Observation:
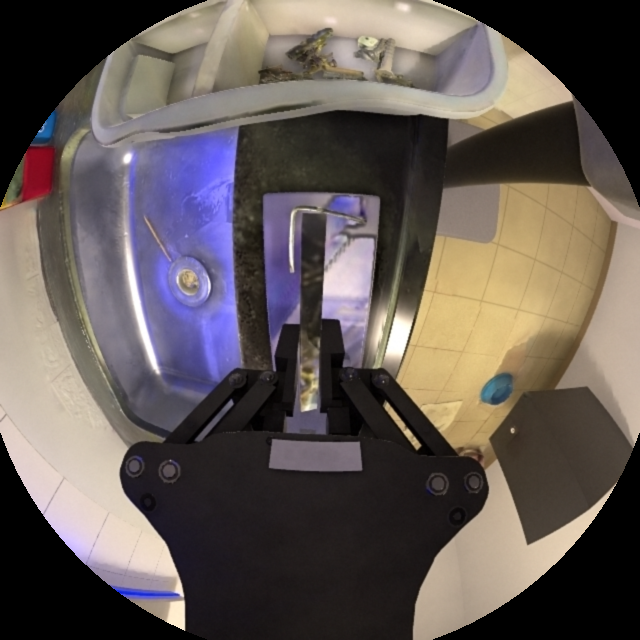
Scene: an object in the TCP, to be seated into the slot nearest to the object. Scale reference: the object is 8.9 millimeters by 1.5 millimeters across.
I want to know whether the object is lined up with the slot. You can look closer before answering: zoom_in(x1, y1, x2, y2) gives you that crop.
zoom_in(250, 350, 380, 480)
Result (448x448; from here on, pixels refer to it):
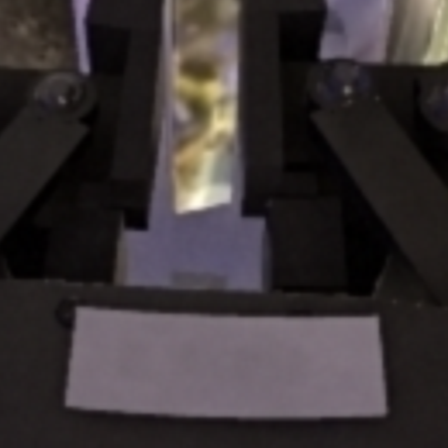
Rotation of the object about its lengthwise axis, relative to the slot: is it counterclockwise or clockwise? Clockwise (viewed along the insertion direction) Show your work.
Across its leading end, its midline runs from (174, 211) to (230, 199)
Matched to the slot, that would run from (173, 202) to (231, 208)
So it's rolled about 25° counterclockwise
Answer: Counterclockwise
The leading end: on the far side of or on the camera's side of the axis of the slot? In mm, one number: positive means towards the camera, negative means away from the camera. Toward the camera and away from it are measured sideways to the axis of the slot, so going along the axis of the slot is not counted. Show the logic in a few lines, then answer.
Leading end at (202, 205), slot at (198, 279)
Gap along the axis ≈ 28.2 mm
Pushed straight in, it lands at (207, 306)
Its miss has a component of 27.2 px towards the camera
Scale that way ≈ 4.45 px/mm
Offset = 27.2 / 4.45 = 6.1 mm
Answer: 6.1
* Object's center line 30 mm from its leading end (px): (205, 52)
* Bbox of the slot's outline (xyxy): [167, 270, 229, 289]
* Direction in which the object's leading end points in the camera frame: [-0.04, 0.89, 0.46]
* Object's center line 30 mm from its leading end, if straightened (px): (196, 52)
